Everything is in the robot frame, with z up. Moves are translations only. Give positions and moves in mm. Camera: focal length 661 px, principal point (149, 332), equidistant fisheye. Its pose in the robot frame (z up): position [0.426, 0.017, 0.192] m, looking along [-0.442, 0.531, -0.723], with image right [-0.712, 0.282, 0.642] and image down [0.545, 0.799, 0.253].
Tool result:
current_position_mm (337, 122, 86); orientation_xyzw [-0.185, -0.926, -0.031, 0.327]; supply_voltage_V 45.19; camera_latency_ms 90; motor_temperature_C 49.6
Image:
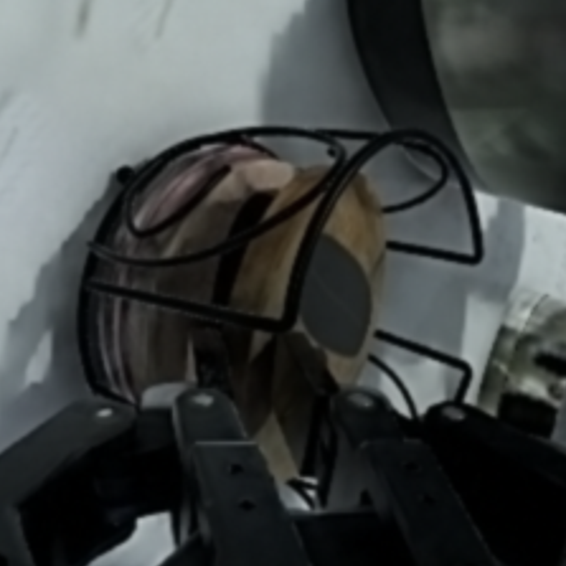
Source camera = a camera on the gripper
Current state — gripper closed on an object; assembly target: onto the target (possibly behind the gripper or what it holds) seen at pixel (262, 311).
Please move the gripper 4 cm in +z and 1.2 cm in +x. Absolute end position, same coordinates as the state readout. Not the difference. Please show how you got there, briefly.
Now at (337, 122, 86)
Move by (12, 0, 40)
x: 337 + 12 = 349
y: 122 + 0 = 122
z: 86 + 40 = 126
=> (349, 122, 126)
